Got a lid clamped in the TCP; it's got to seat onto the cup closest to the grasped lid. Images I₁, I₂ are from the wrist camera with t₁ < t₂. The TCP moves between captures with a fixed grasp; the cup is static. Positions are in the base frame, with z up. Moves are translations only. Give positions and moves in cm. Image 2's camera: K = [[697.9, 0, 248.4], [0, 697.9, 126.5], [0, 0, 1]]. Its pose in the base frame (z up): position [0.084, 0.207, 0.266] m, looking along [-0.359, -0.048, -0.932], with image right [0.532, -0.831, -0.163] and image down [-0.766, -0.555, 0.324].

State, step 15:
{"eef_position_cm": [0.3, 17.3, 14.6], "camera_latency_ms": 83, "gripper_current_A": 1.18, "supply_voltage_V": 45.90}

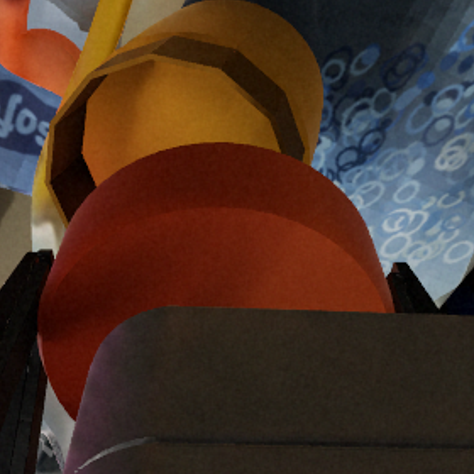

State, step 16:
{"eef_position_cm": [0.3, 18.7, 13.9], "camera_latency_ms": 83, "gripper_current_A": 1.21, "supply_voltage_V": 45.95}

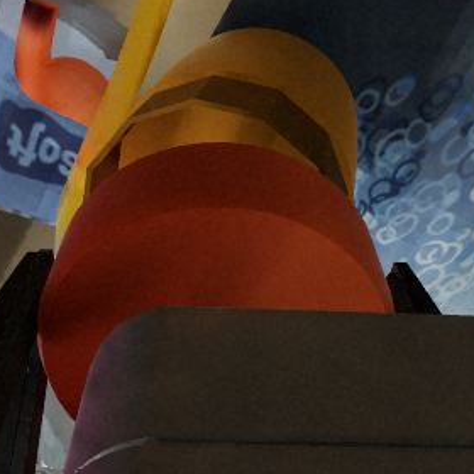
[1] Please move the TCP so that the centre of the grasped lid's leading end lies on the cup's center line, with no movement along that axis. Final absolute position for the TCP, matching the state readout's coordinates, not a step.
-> [0.7, 19.5, 13.9]

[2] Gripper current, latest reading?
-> 1.21 A

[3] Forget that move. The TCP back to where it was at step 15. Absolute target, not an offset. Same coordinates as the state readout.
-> [0.3, 17.3, 14.6]
